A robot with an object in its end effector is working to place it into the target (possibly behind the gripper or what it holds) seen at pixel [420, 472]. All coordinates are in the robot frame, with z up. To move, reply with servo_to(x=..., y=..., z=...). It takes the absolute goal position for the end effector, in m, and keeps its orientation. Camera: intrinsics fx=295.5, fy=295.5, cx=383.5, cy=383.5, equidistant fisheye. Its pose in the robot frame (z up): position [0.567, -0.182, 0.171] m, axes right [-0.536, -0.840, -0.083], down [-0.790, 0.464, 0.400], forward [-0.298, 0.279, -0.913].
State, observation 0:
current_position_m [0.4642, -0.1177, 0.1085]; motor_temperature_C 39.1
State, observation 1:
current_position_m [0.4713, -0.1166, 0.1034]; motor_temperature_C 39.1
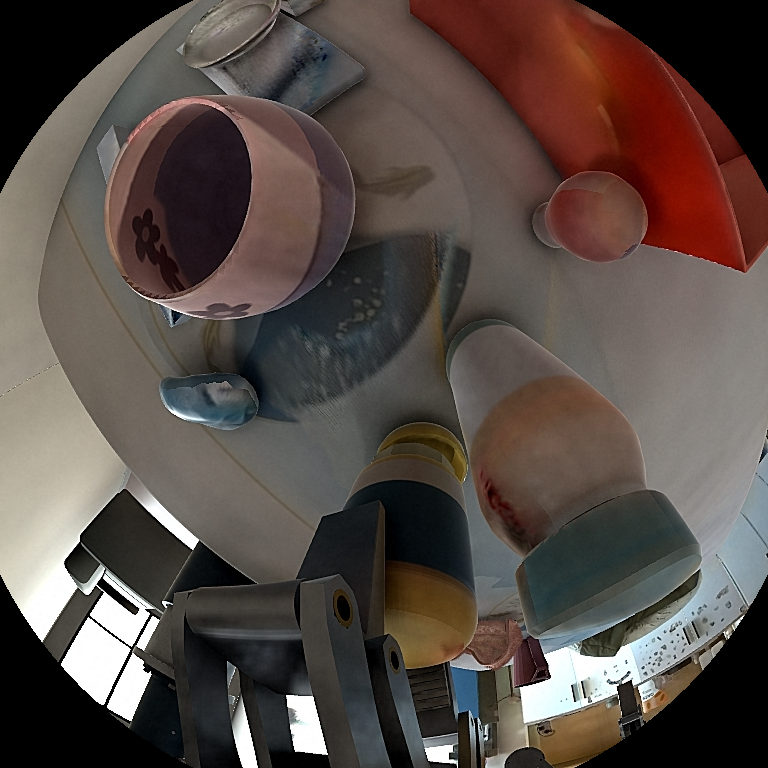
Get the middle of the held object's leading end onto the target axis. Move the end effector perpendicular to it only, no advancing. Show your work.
Now at [0.4713, -0.1166, 0.1034]
Move by [-0.0070, -0.0034, 0.0000]
x: 0.4713 - 0.0070 = 0.4643
y: -0.1166 - 0.0034 = -0.1200
z: 0.1034 + 0.0000 = 0.1034
Answer: servo_to(x=0.4643, y=-0.1200, z=0.1034)
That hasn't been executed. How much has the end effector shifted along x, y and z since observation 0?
[0.0071, 0.0011, -0.0051]
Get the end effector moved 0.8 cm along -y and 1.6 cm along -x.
servo_to(x=0.4553, y=-0.1246, z=0.1034)
